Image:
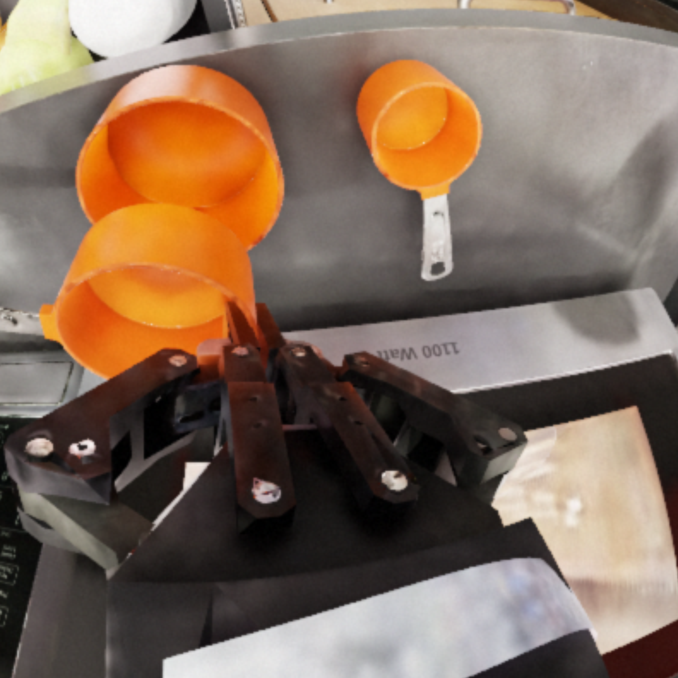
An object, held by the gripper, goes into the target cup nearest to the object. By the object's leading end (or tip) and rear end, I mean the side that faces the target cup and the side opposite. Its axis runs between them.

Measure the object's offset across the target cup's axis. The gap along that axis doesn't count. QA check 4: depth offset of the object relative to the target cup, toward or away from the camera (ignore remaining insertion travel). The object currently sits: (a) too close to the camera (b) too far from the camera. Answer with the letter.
b
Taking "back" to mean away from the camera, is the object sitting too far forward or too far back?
too far back
